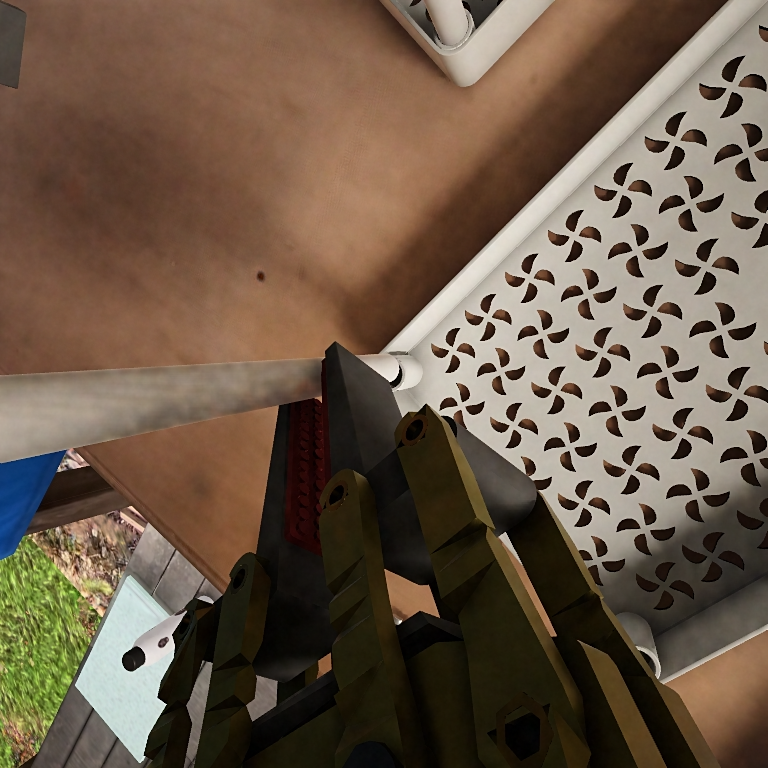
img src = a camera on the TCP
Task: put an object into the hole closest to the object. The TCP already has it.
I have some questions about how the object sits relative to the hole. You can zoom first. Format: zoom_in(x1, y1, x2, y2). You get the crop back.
zoom_in(330, 330, 430, 430)
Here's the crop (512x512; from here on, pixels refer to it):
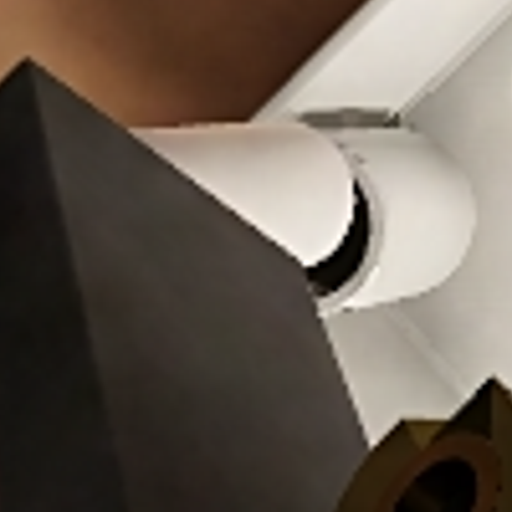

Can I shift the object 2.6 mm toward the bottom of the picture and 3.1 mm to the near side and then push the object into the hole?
Not yet. That move goes the wrong way. Move the object 2.6 mm toward the bottom of the picture and 3.1 mm to the far side. Then slide it straight in.
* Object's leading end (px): (285, 195)
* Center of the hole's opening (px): (300, 225)
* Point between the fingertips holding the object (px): (28, 335)
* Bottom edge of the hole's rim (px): (308, 297)
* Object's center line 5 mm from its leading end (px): (262, 198)
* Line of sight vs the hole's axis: 21.9°
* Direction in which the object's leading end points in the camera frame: [0.37, -0.08, 0.92]
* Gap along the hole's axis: 10.1 mm
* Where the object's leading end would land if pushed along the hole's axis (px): (330, 190)
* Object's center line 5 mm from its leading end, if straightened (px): (262, 197)
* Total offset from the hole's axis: 4.1 mm
